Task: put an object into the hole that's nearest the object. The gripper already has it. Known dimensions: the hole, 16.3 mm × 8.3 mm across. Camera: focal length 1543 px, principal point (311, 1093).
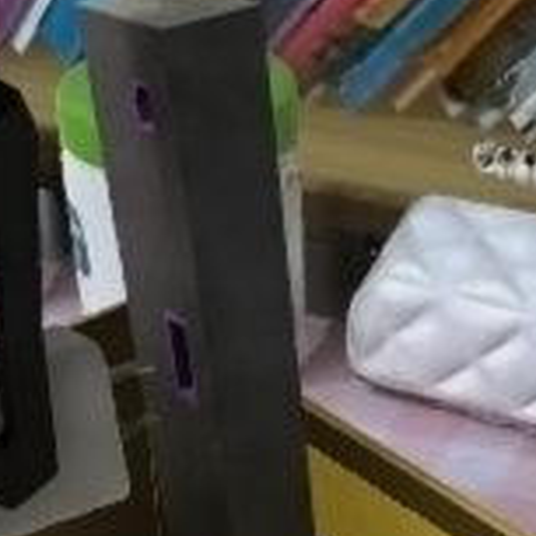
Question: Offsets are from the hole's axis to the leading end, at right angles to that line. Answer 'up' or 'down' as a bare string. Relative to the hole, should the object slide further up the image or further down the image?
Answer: up

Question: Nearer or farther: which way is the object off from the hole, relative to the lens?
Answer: Farther

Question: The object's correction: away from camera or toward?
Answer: Toward the camera.
